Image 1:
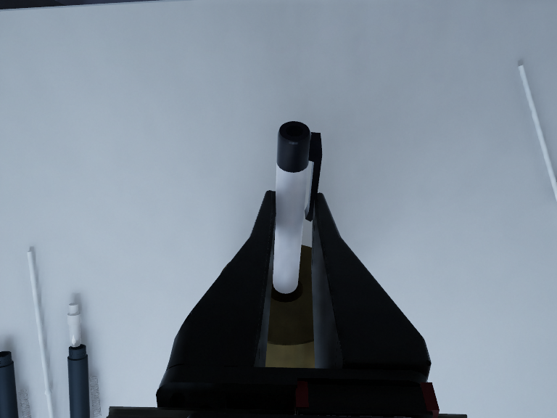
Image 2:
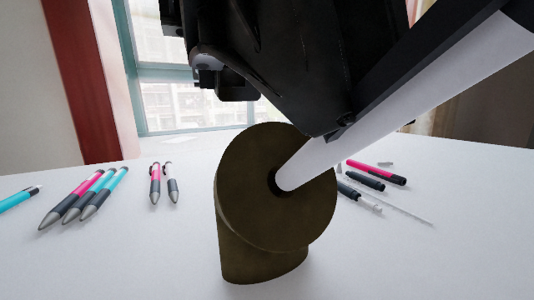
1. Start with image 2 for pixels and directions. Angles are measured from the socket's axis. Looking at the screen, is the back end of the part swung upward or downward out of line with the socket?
upward
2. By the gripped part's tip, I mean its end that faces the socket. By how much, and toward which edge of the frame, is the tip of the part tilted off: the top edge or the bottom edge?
9° toward the bottom edge
